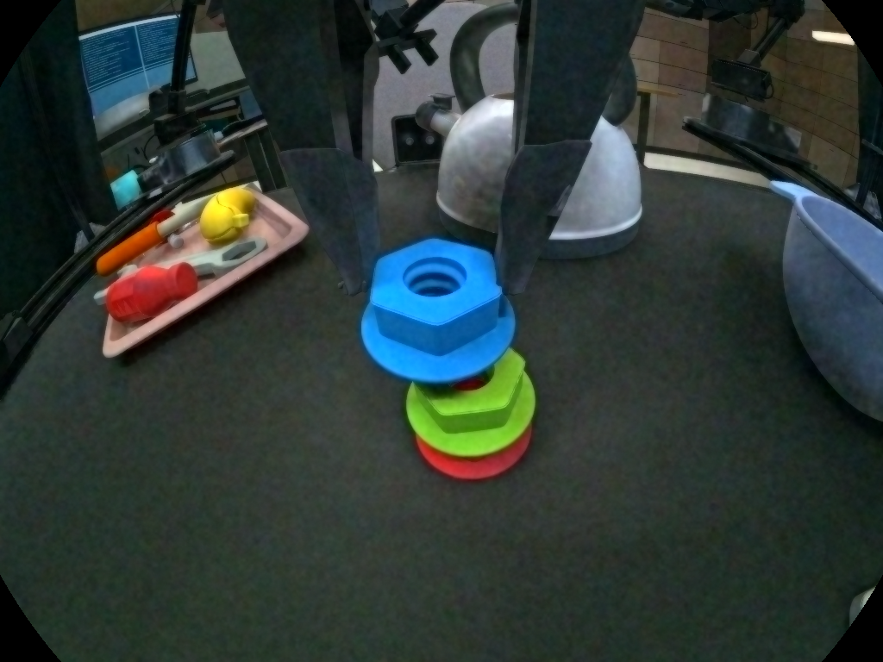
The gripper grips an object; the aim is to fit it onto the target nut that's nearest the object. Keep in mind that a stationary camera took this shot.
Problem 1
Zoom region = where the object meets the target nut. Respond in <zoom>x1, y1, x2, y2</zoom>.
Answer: <zoom>300, 240, 610, 550</zoom>
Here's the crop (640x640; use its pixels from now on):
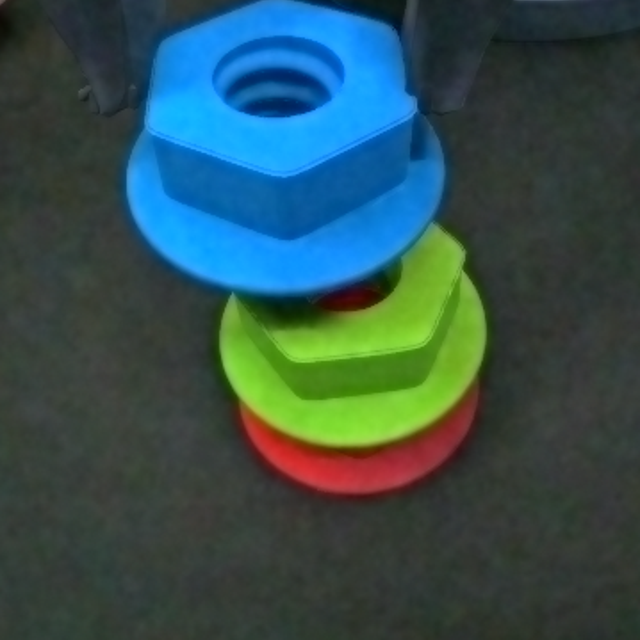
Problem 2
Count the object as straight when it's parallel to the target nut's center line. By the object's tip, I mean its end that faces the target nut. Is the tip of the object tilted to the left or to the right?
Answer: The tip is tilted to the left.
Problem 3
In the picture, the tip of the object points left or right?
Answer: left
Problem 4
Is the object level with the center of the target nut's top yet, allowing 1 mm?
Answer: No
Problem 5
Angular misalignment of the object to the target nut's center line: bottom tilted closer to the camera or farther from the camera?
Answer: Farther
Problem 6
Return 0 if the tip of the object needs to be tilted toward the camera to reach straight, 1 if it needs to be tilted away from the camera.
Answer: 0
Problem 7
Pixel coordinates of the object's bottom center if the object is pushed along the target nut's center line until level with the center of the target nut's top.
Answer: (296, 240)
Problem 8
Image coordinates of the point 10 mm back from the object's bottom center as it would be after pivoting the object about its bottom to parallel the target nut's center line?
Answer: (273, 94)
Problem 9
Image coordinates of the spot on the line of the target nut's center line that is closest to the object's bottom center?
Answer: (340, 193)
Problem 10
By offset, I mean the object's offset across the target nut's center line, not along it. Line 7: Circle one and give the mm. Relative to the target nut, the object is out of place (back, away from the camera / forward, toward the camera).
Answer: Back, away from the camera, 4.9 mm
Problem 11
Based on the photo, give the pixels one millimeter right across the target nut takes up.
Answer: 8.7
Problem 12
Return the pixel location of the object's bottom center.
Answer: (284, 168)
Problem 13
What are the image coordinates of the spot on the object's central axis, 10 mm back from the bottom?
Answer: (280, 97)
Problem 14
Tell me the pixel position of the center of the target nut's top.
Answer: (346, 265)
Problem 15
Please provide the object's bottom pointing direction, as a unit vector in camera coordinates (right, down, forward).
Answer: [0.04, 0.68, 0.73]
